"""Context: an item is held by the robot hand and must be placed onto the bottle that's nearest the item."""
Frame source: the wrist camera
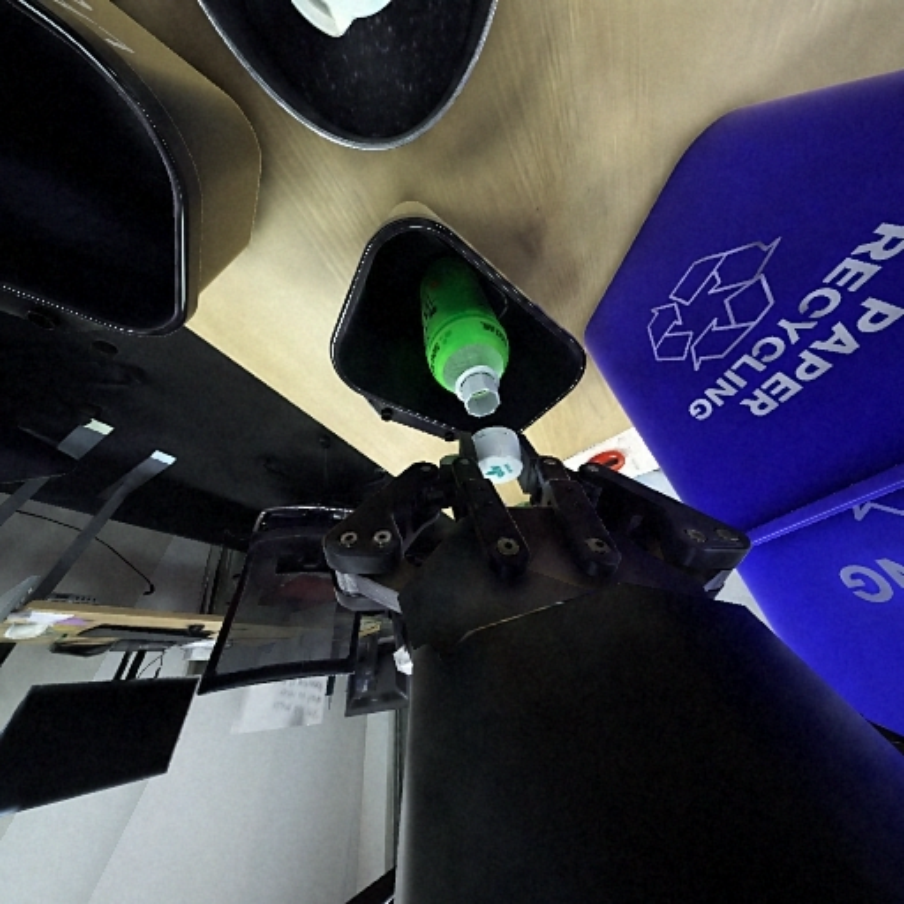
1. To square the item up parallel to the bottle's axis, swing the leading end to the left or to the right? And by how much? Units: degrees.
6° left
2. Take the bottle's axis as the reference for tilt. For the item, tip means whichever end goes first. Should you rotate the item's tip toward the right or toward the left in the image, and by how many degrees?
Toward the left, 6°
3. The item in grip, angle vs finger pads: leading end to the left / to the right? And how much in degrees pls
0°
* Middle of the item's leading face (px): [493, 442]
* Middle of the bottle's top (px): [482, 403]
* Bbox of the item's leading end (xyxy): [468, 426, 517, 456]
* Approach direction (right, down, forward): [-0.12, -0.76, 0.64]
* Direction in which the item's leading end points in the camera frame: [-0.02, -0.80, 0.60]
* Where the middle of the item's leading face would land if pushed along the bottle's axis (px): [483, 409]
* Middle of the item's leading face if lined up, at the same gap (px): [492, 436]
